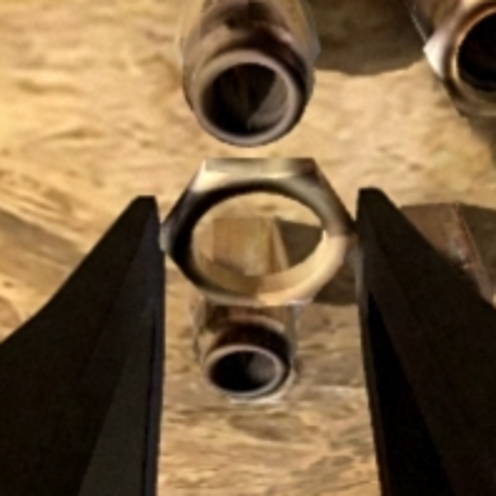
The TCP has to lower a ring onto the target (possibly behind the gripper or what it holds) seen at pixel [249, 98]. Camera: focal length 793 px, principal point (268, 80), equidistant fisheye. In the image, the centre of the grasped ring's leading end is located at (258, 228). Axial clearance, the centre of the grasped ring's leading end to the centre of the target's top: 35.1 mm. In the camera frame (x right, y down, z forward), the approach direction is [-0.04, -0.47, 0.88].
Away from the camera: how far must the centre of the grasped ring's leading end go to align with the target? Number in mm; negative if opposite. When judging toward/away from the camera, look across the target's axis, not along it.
-2
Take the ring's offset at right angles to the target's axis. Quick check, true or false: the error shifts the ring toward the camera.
False
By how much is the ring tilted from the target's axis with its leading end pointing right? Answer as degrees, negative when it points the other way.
0.9
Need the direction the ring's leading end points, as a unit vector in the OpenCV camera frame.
[-0.03, -0.50, 0.87]
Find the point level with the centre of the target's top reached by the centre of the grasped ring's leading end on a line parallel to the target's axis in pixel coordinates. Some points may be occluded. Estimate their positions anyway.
(252, 107)
